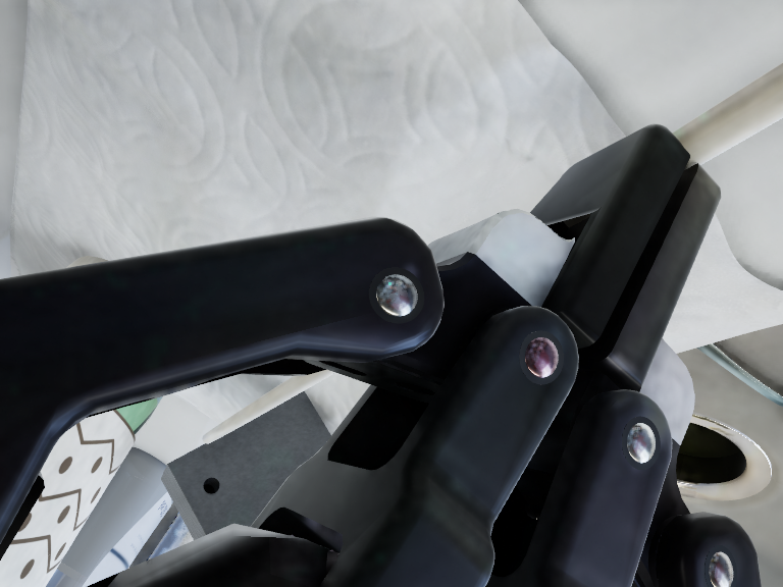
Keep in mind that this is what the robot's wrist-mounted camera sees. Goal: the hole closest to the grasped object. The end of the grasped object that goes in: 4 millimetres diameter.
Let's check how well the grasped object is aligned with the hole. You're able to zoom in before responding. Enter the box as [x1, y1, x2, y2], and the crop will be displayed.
[140, 400, 260, 520]
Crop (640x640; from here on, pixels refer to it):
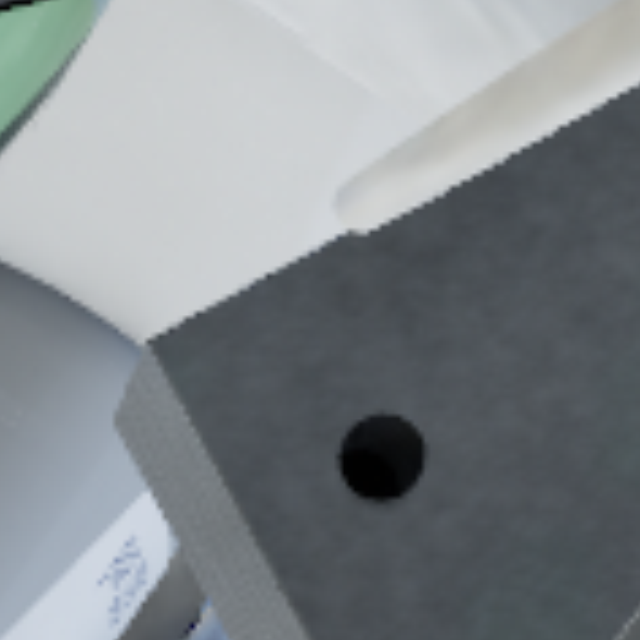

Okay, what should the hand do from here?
Swing the grasped object's back end 14° left, pivoting on its leading end. Move the grasped object 0.65 cm right and 1.02 cm down in the image. Then slide it straight in.
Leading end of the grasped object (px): [356, 207]
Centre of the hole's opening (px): [382, 457]
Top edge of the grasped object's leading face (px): [359, 179]
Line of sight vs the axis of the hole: 14°
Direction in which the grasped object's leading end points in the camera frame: [-0.58, 0.39, 0.71]
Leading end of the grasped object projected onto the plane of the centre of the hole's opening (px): [305, 299]
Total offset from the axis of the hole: 1.21 cm
